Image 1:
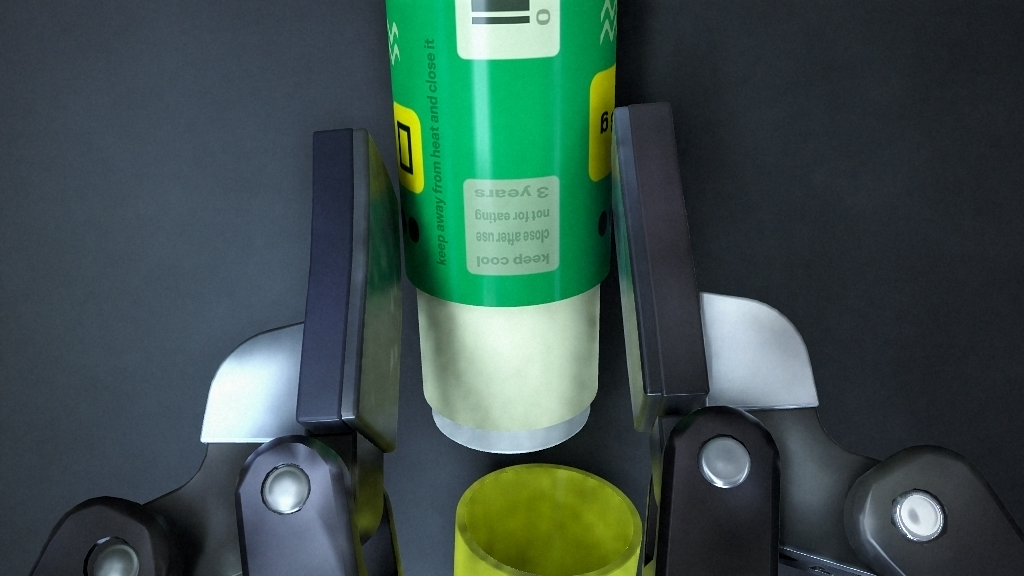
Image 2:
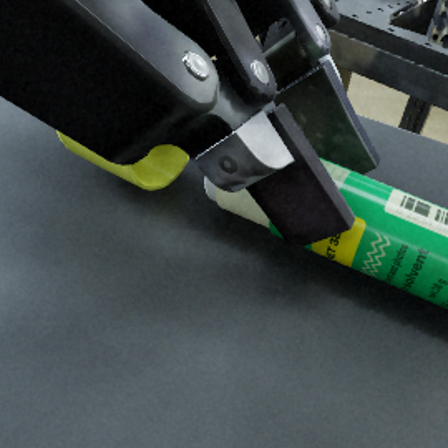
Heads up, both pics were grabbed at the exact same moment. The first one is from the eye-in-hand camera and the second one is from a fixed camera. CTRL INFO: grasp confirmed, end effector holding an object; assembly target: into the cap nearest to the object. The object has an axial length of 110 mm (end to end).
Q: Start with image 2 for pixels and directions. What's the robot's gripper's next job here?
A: Swing the object's tail end 3° toward the bottom of the picture and 3° to the near side, pivoting on its leading end. Shift the object 3 mm toward the bottom of the picture and 7 mm to the near side. Then guide it straight in.
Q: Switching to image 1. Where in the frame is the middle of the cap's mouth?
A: (549, 517)
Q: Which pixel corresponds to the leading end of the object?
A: (511, 410)
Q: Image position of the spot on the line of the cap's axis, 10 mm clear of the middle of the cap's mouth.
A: (553, 466)
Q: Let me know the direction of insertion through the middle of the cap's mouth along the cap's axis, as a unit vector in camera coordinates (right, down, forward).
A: [-0.06, 0.91, 0.40]
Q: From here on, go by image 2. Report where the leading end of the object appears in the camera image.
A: (224, 166)
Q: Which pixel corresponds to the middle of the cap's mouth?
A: (163, 148)
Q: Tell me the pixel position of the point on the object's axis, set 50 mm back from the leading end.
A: (357, 222)
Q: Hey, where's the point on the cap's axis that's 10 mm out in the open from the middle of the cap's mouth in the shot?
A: (188, 160)
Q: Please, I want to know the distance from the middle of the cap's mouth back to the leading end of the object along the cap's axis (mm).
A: 19 mm
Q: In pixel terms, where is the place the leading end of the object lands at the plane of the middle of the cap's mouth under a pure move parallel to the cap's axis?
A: (179, 144)
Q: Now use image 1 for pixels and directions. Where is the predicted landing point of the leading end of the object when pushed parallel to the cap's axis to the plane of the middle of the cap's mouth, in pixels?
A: (504, 508)
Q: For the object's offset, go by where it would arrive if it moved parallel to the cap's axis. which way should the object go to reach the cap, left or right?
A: right
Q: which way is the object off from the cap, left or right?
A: left
